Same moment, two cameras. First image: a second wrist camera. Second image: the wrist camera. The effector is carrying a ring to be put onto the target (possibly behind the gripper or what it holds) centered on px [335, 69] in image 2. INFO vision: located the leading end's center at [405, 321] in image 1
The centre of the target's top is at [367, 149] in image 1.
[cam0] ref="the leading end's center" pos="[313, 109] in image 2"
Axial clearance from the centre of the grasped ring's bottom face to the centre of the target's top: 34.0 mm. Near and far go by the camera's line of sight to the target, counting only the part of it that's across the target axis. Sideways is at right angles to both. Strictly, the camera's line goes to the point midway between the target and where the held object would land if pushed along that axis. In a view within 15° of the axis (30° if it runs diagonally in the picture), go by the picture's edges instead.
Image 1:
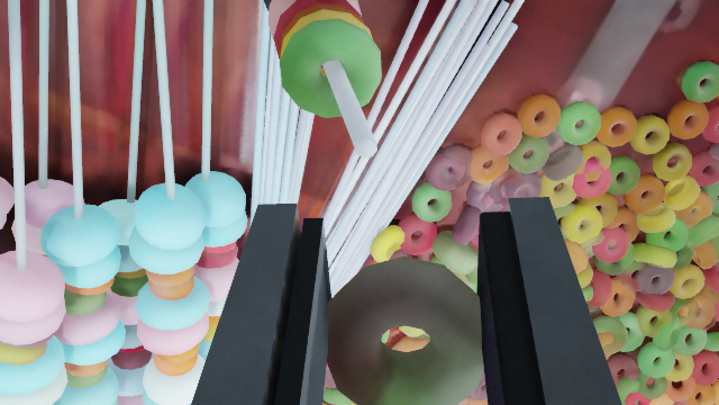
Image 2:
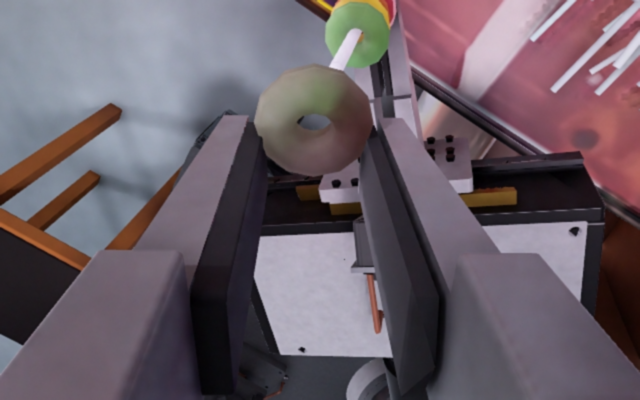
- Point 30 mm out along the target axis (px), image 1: [418, 263]
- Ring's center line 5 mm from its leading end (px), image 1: [405, 345]
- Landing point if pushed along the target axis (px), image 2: [347, 50]
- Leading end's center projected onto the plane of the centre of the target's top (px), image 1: [351, 179]
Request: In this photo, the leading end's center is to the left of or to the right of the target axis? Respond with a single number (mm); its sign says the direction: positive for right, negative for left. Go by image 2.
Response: 0.3
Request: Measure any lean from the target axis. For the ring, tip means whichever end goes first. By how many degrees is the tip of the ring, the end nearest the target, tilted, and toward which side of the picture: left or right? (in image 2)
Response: 15° to the left
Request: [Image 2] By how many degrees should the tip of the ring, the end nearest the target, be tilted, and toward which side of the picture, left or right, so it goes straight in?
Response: 15° to the right
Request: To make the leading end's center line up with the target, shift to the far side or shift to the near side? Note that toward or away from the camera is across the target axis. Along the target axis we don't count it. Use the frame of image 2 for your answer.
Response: Far side
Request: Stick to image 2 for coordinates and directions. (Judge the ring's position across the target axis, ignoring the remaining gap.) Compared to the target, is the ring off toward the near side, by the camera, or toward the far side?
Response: Toward the near side, 5.2 mm.
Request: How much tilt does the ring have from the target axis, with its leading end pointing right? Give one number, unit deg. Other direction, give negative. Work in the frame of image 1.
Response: 10
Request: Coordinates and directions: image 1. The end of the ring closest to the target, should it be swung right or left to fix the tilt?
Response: It should be swung left.
